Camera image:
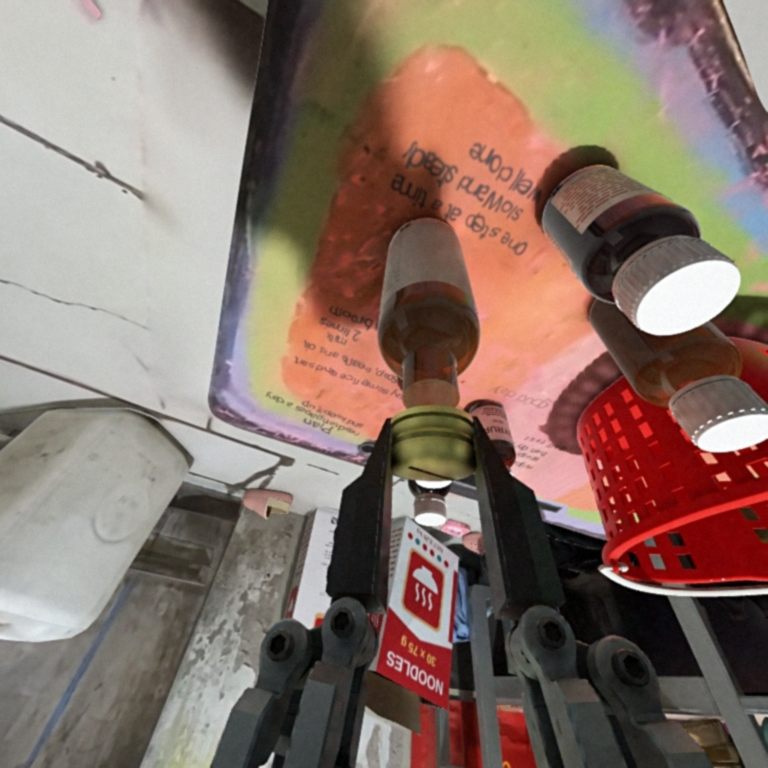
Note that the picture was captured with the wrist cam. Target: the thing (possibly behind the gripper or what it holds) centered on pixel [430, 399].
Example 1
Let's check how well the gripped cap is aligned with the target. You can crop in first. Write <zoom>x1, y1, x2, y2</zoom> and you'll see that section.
<zoom>320, 350, 500, 530</zoom>
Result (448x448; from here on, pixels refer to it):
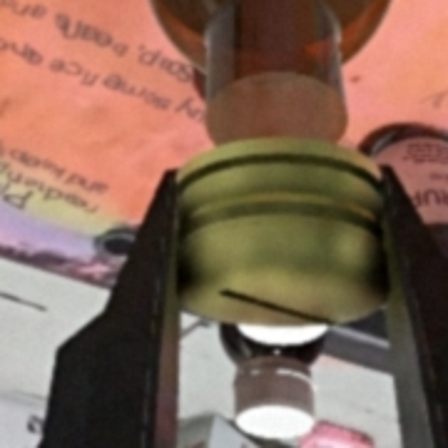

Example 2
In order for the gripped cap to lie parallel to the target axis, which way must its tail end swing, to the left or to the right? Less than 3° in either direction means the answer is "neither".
neither

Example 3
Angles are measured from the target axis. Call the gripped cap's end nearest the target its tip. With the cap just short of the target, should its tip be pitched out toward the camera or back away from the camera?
Back away from the camera

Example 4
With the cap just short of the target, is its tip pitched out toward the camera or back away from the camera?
Out toward the camera

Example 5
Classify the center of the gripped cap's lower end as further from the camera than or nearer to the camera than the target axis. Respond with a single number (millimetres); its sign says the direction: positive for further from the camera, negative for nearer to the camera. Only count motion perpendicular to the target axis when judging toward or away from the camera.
+1.6
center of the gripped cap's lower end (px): [276, 179]
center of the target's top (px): [275, 122]
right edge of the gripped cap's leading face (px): [381, 177]
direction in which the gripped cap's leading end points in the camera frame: [0.04, -0.86, 0.51]
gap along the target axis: 9.9 mm
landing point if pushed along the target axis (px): [274, 129]
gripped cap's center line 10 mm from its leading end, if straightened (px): [279, 236]
